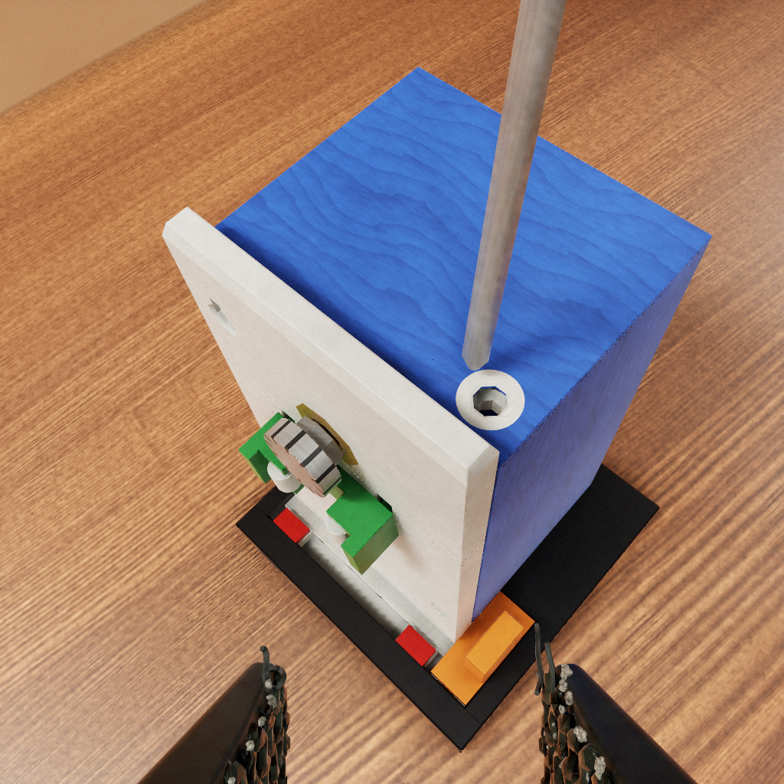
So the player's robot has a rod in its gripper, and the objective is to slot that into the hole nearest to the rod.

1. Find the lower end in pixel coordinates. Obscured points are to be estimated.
(473, 366)
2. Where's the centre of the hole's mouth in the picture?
(490, 399)
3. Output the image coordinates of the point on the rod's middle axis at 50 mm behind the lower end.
(501, 220)
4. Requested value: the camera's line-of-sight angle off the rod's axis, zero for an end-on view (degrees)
38°
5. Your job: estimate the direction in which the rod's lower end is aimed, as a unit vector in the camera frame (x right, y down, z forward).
[-0.03, 0.58, 0.82]
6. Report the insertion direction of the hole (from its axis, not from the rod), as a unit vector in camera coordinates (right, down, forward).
[0.06, 0.47, 0.88]
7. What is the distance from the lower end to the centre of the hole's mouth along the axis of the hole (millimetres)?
4.9 mm
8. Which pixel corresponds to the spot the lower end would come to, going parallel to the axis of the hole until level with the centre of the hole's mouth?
(473, 375)
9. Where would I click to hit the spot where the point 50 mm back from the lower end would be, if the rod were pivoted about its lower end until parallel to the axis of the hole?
(482, 243)
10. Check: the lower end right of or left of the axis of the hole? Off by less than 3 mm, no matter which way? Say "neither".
left
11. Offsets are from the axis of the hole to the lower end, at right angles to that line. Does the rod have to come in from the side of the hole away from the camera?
Yes
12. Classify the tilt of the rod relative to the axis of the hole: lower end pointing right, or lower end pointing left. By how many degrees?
left, 4°
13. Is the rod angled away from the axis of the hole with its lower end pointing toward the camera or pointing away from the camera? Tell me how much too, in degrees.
toward, 8°
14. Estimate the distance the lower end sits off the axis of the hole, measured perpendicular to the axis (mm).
8.5 mm
